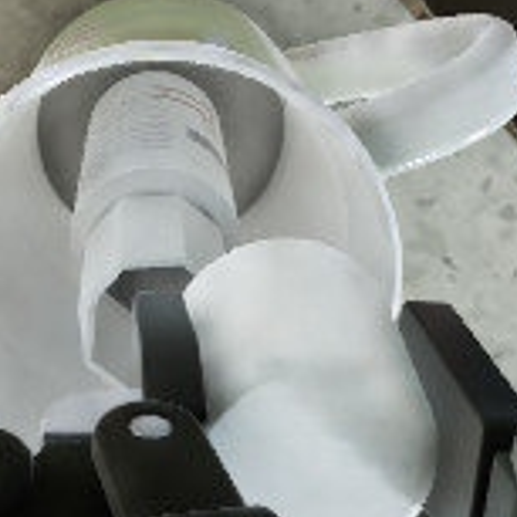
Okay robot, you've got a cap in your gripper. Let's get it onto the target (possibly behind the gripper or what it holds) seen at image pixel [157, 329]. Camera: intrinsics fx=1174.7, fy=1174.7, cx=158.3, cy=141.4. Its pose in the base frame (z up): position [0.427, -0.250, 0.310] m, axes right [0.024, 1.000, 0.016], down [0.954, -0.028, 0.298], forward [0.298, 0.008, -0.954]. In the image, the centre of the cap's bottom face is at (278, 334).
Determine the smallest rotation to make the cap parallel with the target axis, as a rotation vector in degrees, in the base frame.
[1, -3, 0]

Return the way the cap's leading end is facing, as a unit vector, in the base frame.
[-0.05, -0.02, -1.00]

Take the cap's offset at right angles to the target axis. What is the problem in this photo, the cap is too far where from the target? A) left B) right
B

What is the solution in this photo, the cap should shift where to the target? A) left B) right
A

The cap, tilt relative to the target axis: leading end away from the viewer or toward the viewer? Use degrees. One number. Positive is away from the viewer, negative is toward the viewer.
-3

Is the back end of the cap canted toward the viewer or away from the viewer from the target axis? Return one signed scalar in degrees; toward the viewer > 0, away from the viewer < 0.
-3

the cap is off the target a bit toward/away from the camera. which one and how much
toward, 7.8 mm

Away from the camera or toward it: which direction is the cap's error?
Toward the camera.

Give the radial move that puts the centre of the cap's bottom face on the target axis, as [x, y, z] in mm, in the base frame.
[9.9, -18.6, 0.0]
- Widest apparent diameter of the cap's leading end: 221 px
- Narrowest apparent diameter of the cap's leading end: 191 px
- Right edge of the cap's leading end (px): (388, 319)
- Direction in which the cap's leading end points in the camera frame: [-0.04, -0.34, 0.94]
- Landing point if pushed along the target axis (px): (264, 274)
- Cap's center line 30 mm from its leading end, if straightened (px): (305, 439)
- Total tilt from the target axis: 3°
